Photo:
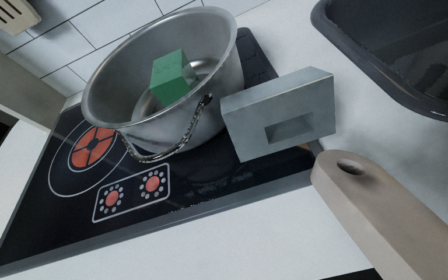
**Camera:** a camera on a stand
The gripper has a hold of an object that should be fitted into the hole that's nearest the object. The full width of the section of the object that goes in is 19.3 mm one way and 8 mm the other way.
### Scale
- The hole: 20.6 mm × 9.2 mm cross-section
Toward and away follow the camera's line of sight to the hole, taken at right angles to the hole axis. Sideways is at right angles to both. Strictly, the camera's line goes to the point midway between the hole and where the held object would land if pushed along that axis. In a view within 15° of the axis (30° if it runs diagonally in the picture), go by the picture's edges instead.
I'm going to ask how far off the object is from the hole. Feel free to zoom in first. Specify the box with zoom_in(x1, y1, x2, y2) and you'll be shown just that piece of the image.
zoom_in(238, 60, 448, 270)
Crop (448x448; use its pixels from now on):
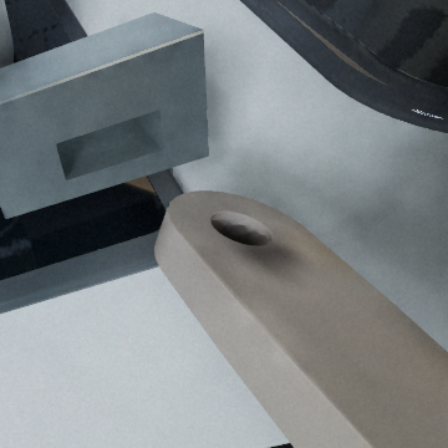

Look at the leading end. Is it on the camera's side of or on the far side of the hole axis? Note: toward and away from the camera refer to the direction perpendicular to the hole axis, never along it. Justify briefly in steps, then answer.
Leading end at (194, 209), hole at (110, 146)
Gap along the axis ≈ 17.3 mm
Pushed straight in, it lands at (149, 159)
Its miss has a component of 33.8 px away from the camera
Scale that way ≈ 4.02 px/mm
Offset = 33.8 / 4.02 = 8.4 mm
Answer: Far side

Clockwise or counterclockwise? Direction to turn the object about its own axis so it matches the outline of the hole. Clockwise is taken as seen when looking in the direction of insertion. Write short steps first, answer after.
Across its leading end, its midline runs from (187, 227) to (202, 189)
Matched to the hole, that would run from (196, 226) to (193, 191)
So it's rolled about 21° clockwise
Answer: Counterclockwise

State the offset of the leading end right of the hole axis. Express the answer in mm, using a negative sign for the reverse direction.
4.2

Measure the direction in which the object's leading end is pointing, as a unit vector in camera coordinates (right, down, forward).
[-0.06, -0.51, 0.86]

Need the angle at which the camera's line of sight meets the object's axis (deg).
48

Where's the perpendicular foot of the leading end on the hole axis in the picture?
(148, 194)
